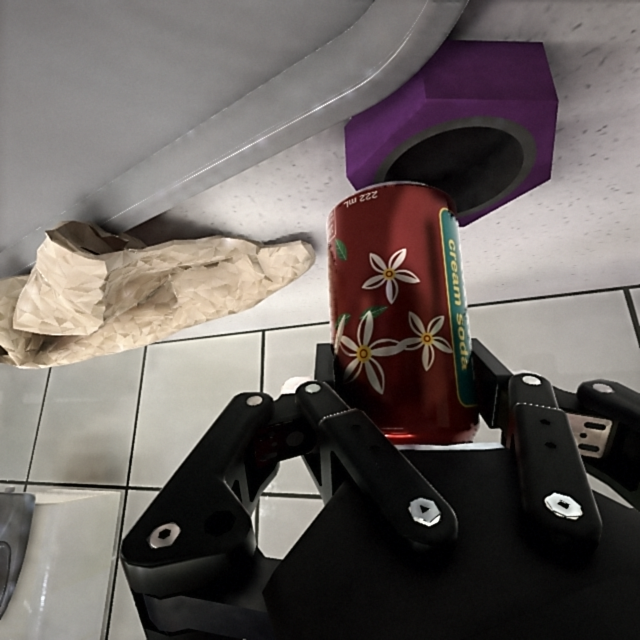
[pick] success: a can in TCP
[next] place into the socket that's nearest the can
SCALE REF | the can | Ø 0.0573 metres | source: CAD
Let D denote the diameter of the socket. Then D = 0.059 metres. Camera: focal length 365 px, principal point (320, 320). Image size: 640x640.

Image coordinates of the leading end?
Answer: (388, 208)
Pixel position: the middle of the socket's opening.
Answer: (449, 179)
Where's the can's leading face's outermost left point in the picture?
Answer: (337, 217)
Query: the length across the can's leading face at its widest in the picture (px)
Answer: 108 px
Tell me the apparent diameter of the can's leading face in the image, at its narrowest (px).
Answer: 51 px
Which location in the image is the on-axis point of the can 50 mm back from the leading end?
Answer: (396, 316)
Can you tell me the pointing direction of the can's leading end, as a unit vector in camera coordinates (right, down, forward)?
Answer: [-0.03, -0.98, 0.20]
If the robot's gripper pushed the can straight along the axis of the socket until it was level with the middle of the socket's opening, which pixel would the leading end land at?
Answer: (386, 189)
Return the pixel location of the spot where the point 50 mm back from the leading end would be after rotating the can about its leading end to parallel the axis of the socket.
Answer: (396, 312)
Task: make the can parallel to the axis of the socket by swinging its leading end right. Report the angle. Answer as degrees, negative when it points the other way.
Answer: -1
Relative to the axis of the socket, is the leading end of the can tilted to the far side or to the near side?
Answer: near side
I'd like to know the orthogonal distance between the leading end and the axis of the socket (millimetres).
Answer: 27.8 mm
